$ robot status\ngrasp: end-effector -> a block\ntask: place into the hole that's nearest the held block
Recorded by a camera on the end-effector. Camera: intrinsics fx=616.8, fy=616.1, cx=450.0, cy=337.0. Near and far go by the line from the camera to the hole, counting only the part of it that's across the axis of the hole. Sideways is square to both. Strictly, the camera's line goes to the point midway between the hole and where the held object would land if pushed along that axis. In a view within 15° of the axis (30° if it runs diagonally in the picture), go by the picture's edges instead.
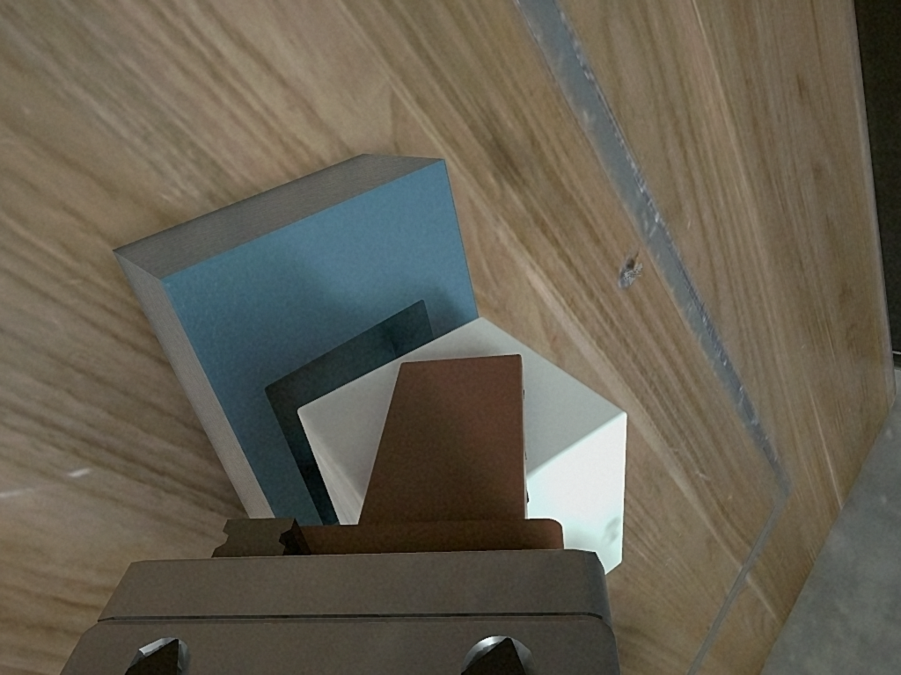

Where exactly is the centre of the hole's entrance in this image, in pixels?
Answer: (374, 413)
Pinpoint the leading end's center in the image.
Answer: (413, 432)
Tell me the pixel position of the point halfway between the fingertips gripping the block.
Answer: (478, 466)
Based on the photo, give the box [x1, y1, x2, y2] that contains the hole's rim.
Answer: [263, 298, 458, 530]
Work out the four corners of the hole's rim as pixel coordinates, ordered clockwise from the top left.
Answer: (263, 388), (423, 298), (458, 433), (325, 530)
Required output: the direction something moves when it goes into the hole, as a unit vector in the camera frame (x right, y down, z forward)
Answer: [-0.64, -0.25, 0.73]
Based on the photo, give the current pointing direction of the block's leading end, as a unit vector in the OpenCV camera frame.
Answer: [-0.55, -0.42, 0.72]
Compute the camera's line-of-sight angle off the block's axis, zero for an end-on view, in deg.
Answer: 47°
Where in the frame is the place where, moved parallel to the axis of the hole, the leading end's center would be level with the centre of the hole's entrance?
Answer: (355, 397)
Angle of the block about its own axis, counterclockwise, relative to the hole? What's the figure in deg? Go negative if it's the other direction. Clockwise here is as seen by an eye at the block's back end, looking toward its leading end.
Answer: 0
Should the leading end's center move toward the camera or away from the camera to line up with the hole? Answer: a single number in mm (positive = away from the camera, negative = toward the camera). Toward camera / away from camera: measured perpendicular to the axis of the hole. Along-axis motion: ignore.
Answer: 10.0
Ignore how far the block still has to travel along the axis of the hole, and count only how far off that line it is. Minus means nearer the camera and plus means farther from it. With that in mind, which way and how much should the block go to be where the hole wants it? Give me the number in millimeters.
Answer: +10.0 mm
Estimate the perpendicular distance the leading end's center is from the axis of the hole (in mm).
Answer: 10.1 mm
